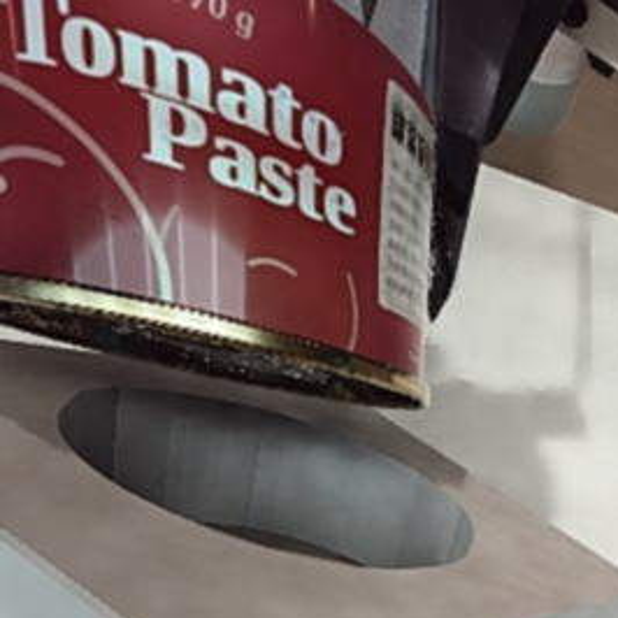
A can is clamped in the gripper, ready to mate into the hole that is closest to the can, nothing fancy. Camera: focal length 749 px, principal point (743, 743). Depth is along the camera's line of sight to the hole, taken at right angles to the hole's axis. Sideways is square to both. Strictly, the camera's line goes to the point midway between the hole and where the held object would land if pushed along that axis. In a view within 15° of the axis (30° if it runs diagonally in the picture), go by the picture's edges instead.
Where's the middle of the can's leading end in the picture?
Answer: (218, 364)
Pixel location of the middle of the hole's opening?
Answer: (292, 475)
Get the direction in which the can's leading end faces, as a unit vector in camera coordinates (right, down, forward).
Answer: [-0.16, 0.95, 0.26]
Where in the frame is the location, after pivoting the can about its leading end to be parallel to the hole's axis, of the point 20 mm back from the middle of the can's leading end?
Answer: (237, 206)
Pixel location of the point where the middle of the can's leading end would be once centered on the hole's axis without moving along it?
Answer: (308, 388)
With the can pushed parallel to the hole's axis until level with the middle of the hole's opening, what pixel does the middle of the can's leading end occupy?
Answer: (206, 459)
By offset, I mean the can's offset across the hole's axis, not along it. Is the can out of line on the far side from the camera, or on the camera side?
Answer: On the camera side, 3.5 mm.
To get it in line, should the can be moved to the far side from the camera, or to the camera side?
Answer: To the far side from the camera, 3.5 mm.
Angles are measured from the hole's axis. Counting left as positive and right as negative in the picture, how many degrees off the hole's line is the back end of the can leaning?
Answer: 8.1°
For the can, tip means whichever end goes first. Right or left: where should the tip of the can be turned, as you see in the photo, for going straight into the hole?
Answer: left
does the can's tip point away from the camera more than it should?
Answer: no
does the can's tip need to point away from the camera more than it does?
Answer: yes
